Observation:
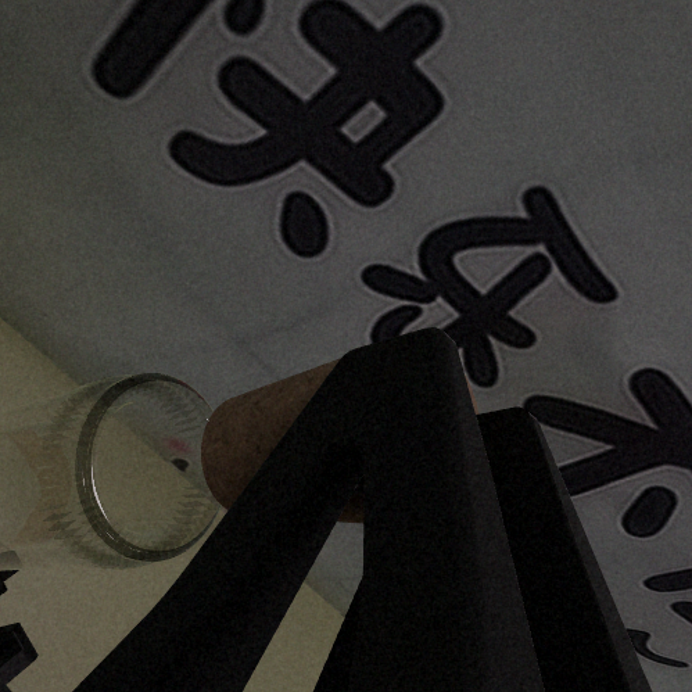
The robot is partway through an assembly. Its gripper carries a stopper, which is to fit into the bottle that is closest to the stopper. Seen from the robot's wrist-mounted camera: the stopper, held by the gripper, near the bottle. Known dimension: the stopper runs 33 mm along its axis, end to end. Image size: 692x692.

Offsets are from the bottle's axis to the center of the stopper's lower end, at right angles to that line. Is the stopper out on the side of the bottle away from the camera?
Yes
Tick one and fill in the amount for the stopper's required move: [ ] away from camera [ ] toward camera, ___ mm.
Toward camera, 4 mm
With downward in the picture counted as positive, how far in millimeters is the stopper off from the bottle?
+1 mm
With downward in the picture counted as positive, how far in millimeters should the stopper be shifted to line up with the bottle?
-1 mm
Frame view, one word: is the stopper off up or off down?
down
